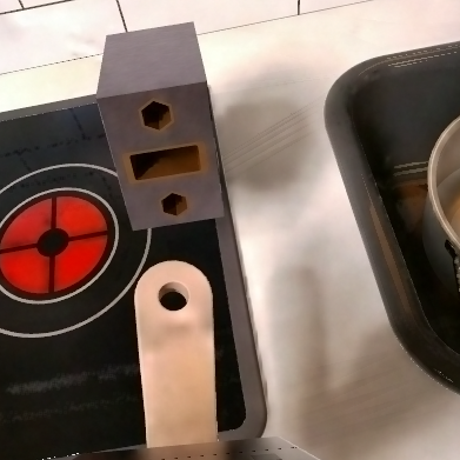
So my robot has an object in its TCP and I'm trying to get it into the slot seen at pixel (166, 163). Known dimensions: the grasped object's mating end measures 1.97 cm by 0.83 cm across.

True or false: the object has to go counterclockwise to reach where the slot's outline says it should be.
True.
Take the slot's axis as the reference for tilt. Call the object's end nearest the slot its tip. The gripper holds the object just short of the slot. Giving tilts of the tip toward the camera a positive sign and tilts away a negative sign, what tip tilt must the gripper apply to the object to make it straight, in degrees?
-27.3°
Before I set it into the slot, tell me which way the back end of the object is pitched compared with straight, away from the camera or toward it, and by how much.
Away from the camera by 27.3°
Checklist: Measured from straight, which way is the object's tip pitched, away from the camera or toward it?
The tip is pitched 27.3° toward the camera.
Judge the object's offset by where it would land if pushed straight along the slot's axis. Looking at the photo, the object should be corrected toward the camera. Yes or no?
Yes
